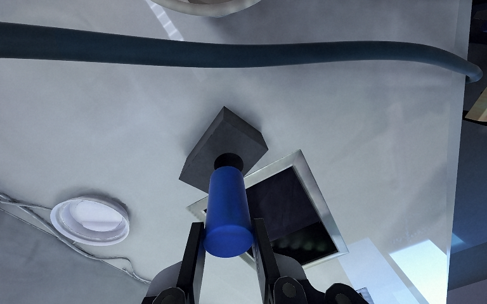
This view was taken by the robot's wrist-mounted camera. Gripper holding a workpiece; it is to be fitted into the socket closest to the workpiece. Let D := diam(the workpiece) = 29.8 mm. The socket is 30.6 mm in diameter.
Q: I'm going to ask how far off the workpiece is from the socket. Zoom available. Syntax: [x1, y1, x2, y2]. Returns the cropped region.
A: [120, 120, 290, 290]
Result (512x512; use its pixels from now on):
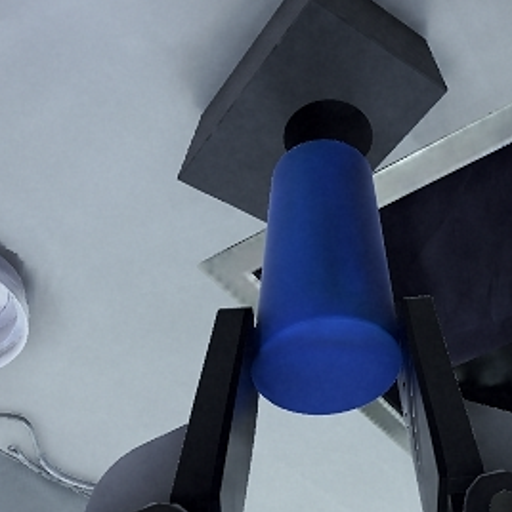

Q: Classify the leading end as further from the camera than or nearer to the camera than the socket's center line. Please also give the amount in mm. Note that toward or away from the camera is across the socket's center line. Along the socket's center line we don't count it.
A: 2.3 mm nearer

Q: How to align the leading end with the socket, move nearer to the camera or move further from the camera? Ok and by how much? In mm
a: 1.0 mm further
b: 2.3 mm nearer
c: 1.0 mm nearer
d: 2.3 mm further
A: d

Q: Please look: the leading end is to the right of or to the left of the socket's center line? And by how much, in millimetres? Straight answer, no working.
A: 2.0 mm left

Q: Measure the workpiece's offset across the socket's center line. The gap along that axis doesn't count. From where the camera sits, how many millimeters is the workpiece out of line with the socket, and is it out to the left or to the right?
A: 2.0 mm, to the left

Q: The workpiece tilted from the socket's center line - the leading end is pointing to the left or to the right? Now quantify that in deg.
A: 1° left

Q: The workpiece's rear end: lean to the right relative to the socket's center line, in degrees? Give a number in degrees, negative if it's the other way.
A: 1

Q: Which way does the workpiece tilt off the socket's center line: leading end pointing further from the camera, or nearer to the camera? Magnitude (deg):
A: 2° further

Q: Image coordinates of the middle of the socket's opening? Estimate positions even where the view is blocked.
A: (328, 138)

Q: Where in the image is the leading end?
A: (322, 181)

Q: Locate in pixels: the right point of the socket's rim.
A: (373, 137)

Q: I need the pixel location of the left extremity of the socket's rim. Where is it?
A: (283, 139)

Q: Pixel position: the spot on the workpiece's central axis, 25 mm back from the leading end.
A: (324, 240)

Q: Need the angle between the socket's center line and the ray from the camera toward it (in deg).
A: 34

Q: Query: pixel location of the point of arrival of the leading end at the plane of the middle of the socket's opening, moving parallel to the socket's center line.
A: (322, 132)

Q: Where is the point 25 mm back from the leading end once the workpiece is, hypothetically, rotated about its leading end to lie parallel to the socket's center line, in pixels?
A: (322, 242)
